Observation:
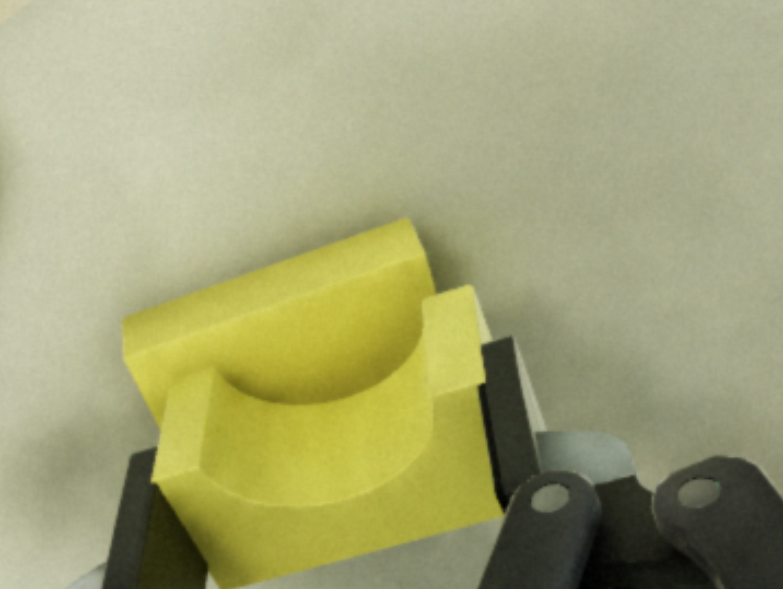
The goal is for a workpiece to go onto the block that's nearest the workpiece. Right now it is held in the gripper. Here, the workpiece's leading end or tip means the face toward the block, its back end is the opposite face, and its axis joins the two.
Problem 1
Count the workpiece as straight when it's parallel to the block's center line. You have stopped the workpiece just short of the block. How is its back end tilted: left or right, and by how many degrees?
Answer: Left, 10°
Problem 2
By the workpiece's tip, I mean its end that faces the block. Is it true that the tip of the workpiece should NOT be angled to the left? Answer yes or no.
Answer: no
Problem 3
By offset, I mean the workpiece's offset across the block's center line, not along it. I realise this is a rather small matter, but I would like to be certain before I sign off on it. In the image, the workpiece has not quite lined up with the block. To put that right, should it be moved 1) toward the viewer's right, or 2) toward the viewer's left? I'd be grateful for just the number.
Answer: 2
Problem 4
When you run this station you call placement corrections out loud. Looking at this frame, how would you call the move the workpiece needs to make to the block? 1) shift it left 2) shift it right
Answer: 1
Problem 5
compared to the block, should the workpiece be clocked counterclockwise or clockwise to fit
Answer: clockwise
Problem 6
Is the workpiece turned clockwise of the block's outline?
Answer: No.
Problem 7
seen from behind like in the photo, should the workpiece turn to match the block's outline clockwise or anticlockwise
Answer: clockwise
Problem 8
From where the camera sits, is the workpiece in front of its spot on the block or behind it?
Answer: behind
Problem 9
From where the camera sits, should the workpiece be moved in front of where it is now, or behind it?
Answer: in front
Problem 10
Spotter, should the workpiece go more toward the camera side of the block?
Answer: Yes
